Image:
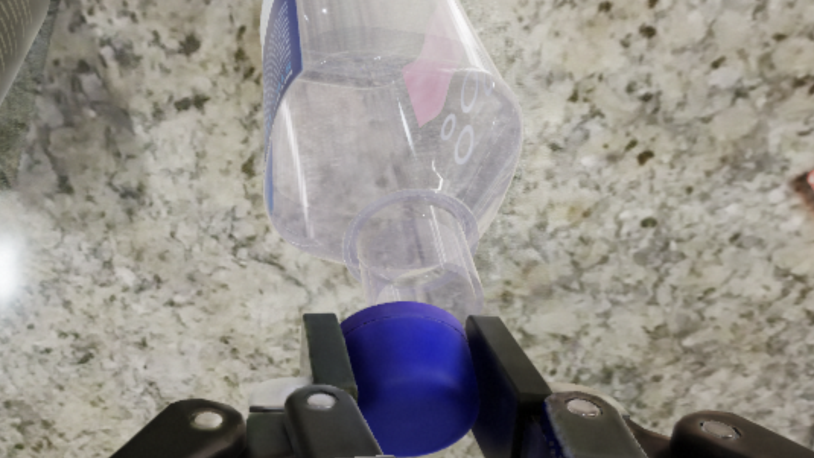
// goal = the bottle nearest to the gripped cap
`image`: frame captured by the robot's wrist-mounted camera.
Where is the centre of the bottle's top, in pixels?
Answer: (425, 305)
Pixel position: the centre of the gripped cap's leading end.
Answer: (395, 347)
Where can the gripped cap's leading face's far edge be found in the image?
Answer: (405, 388)
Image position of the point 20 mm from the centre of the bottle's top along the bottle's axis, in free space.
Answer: (442, 374)
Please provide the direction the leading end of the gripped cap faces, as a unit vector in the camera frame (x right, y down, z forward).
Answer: [0.02, -0.69, 0.73]
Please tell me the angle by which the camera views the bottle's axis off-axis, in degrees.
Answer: 45
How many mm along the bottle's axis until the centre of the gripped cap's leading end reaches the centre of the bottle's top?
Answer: 5.2 mm
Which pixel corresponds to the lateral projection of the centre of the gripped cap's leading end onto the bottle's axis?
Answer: (429, 322)
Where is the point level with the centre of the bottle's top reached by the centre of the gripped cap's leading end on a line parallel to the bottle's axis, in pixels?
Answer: (391, 330)
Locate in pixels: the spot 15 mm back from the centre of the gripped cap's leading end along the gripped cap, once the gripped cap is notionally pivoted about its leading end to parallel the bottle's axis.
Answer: (405, 401)
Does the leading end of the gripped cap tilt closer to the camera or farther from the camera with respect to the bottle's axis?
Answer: Closer
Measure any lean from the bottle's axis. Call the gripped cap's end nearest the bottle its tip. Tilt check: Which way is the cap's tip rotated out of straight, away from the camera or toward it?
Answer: The tip is rotated 4° toward the camera.
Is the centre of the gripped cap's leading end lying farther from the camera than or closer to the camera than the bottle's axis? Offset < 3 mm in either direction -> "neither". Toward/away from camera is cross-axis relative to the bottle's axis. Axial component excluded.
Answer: Farther
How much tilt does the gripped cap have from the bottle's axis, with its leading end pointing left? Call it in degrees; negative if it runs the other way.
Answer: -1
